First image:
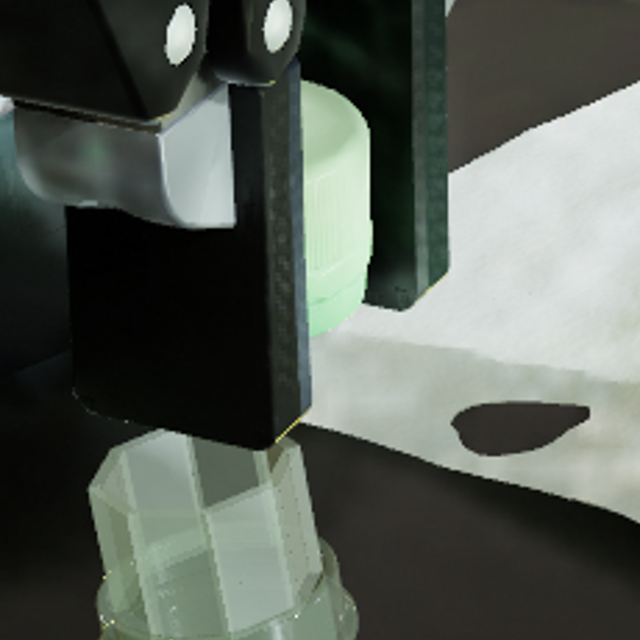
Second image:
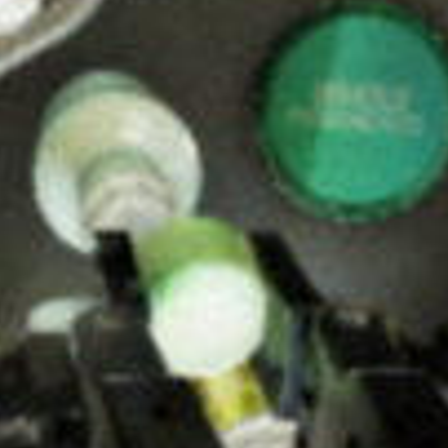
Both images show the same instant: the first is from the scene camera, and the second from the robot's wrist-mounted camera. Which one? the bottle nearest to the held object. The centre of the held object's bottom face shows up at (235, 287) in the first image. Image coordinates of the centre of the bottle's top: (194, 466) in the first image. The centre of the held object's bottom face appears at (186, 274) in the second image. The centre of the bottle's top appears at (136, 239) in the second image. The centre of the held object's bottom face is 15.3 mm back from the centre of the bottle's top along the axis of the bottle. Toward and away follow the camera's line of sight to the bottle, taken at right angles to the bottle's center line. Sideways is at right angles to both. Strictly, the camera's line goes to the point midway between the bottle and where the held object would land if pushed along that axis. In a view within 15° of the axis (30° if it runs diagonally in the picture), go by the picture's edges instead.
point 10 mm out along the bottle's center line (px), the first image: (176, 375)
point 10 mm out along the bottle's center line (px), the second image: (140, 252)
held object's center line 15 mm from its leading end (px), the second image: (201, 313)
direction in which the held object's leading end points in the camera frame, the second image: [-0.01, -0.41, 0.91]
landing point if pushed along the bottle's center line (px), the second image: (177, 252)
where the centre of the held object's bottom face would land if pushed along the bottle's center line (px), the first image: (261, 426)

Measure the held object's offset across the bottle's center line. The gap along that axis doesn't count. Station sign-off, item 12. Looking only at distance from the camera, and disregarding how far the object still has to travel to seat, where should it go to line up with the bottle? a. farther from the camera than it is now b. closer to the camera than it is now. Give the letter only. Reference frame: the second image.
b

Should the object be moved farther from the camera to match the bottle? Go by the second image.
No

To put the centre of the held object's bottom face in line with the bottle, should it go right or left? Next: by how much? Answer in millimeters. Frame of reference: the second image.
left, 7 mm

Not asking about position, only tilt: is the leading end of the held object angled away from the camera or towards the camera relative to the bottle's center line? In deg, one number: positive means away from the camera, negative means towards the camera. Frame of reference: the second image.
-10.4

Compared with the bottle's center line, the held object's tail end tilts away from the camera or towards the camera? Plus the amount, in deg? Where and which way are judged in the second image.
away, 10.4°

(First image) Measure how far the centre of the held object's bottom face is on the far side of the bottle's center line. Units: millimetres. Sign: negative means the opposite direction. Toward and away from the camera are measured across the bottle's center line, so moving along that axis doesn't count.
6

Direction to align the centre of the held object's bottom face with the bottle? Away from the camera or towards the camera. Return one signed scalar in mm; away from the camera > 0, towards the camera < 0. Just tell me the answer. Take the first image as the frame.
-6
